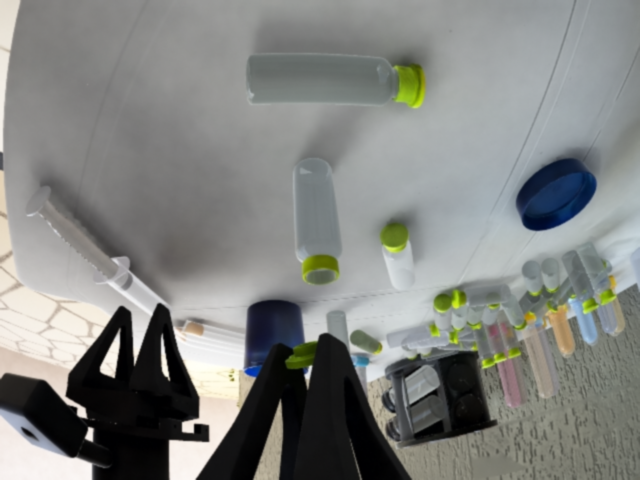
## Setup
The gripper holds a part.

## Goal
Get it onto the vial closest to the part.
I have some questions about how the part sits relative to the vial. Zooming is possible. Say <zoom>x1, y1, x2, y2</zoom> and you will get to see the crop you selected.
<zoom>200, 240, 370, 410</zoom>
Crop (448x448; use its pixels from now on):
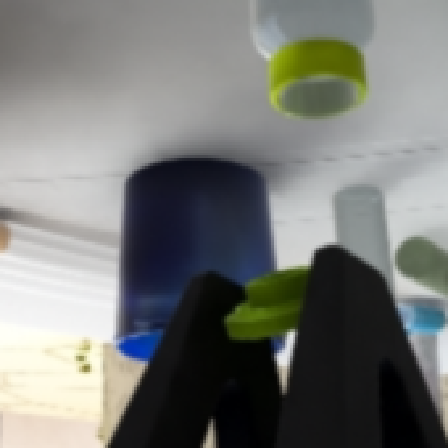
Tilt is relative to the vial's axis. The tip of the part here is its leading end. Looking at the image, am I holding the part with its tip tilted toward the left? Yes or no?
Yes
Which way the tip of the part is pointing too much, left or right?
It points too much to the left.
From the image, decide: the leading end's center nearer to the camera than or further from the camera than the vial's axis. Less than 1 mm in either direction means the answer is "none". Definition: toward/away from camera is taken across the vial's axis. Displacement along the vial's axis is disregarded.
Further
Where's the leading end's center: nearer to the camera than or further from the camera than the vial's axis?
Further
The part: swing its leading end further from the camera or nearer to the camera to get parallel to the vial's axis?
Further
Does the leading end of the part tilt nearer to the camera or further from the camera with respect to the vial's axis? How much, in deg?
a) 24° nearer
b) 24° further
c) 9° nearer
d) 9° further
a
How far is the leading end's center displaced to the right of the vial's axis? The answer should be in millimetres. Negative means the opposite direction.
-7.6
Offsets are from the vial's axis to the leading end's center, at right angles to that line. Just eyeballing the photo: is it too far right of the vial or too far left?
It's too far left.
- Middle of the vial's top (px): (319, 97)
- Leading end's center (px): (278, 275)
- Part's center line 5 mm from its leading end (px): (288, 309)
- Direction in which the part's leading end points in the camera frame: [-0.27, -0.95, 0.17]
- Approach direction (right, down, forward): [-0.08, -0.82, 0.57]
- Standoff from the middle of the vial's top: 25.1 mm
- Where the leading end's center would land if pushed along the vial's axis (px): (268, 112)
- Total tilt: 26°
